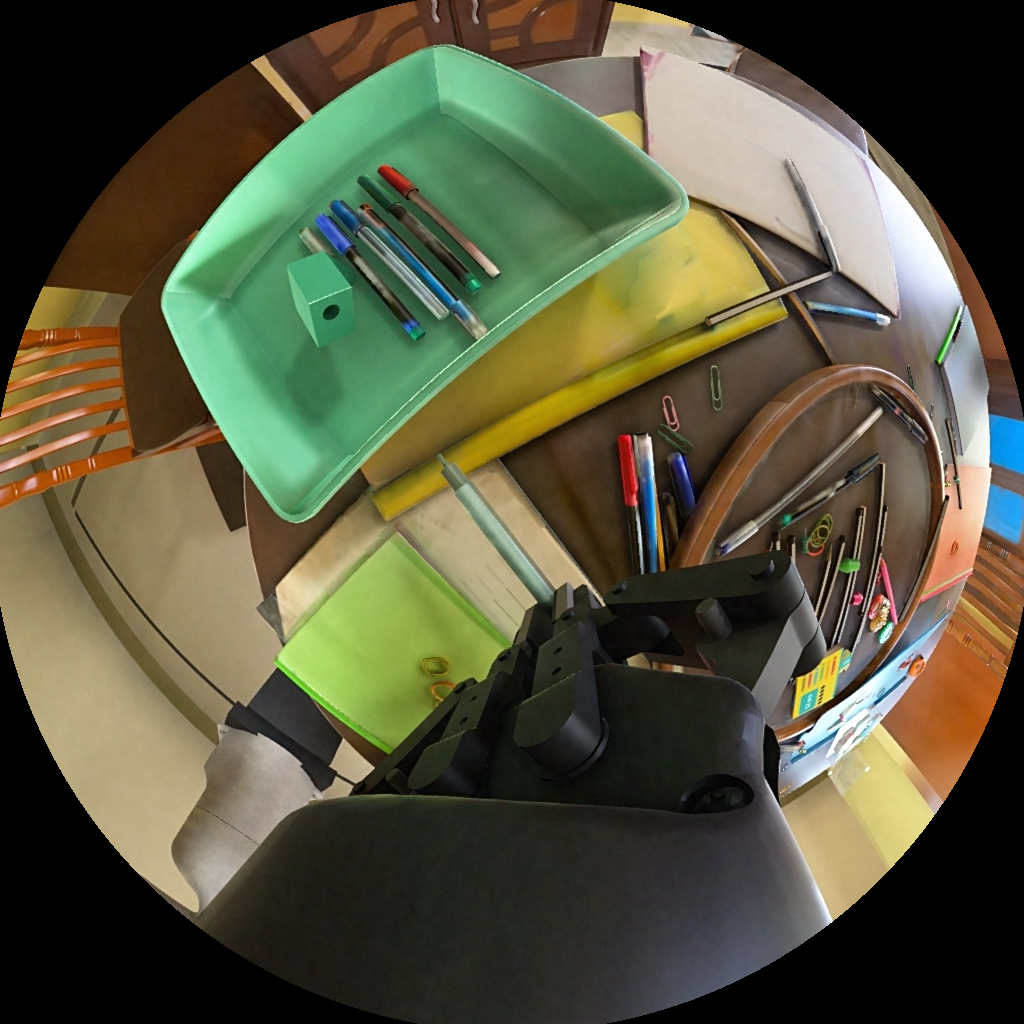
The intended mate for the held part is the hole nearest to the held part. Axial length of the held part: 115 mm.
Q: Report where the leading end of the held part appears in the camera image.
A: [437, 454]
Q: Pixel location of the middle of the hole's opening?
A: [331, 312]
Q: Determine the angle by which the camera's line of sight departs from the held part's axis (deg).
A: 74.5°
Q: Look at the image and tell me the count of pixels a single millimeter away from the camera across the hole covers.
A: 1.3
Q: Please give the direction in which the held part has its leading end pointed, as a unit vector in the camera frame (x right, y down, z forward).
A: [-0.61, -0.79, 0.02]
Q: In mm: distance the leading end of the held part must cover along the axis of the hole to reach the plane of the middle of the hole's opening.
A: 102 mm
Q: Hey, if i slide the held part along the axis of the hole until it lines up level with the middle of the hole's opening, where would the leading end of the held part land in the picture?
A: [342, 316]
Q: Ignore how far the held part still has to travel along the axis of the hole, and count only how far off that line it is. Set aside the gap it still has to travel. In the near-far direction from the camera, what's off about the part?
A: It's too far from the camera.
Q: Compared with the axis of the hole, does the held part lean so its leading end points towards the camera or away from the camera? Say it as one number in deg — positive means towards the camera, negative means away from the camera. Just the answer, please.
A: 4.0
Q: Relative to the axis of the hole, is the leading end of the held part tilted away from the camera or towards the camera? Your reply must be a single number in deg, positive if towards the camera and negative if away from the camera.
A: 4.0
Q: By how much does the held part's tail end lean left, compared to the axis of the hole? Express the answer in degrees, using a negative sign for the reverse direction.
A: -1.4
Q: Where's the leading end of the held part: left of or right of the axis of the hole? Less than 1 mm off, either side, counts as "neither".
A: Right
